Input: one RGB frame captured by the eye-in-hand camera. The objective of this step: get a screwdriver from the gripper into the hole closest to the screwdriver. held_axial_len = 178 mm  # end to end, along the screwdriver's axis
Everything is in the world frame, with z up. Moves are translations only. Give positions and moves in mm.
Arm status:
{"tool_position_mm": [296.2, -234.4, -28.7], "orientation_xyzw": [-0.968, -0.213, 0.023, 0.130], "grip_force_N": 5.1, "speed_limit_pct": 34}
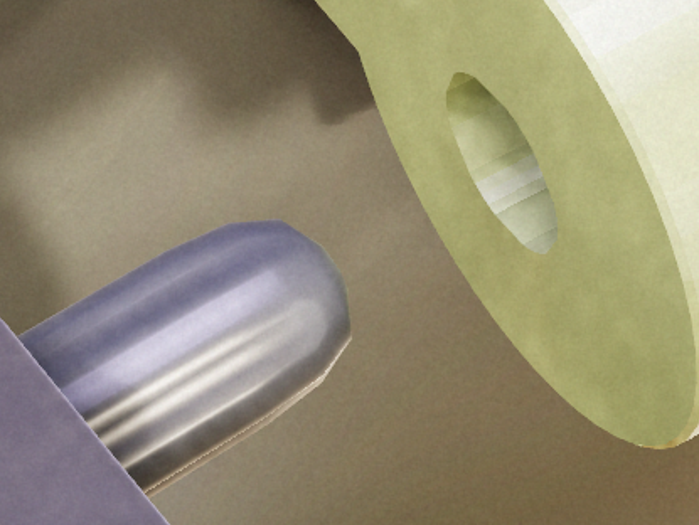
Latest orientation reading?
[-0.968, -0.213, 0.023, 0.130]
